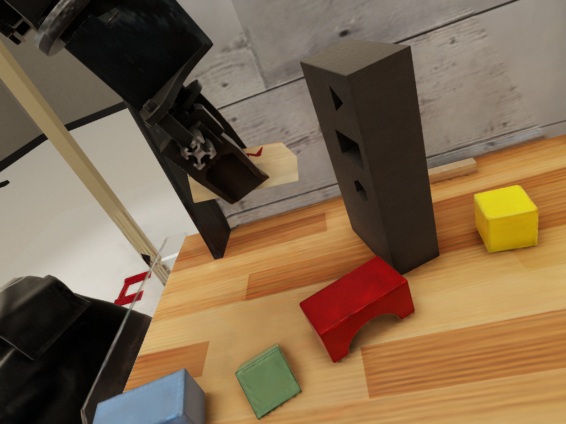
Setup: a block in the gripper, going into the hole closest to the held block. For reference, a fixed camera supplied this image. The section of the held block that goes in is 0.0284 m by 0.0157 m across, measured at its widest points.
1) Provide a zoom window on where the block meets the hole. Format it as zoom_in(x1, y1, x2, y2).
zoom_in(200, 30, 470, 300)
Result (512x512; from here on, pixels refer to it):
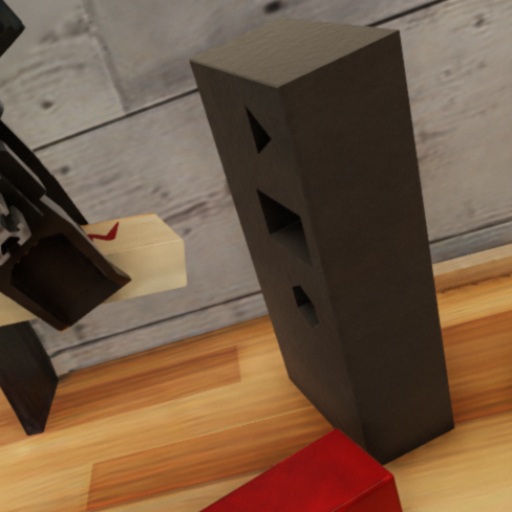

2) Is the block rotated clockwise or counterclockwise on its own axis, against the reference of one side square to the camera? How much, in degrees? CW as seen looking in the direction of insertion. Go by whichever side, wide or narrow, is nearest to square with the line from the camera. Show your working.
Across its leading end, its midline runs from (169, 224) to (172, 269)
Square to the camera, that would run from (167, 223) to (175, 271)
So it's rolled about 22° clockwise
=> clockwise, 22°

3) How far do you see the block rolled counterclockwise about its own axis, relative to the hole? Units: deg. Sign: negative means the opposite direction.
1

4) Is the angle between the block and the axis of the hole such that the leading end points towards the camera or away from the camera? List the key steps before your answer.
If it were straight, the block would be seen about 81° from end-on
It's seen about 74° from end-on
Its tail end leans 81 - 74 = 7° towards the camera, so its leading end points away from the camera
=> away

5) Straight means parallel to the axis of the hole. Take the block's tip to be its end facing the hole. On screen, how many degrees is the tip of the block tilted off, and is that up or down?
15°, down

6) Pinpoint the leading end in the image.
(171, 247)

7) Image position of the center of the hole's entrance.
(283, 226)

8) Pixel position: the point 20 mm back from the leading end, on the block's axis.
(109, 258)

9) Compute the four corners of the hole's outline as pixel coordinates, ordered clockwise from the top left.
(256, 188), (300, 216), (313, 268), (269, 235)

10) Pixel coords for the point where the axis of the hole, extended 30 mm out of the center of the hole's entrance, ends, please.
(200, 267)

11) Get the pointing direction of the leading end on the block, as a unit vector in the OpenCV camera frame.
[0.95, -0.21, 0.22]

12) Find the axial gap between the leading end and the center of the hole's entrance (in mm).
35.4 mm

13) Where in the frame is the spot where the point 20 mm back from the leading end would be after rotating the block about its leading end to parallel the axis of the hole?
(114, 275)

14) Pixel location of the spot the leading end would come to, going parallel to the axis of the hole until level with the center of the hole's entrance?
(270, 199)

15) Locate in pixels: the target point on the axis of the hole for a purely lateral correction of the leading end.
(185, 275)

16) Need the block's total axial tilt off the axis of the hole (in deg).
17°
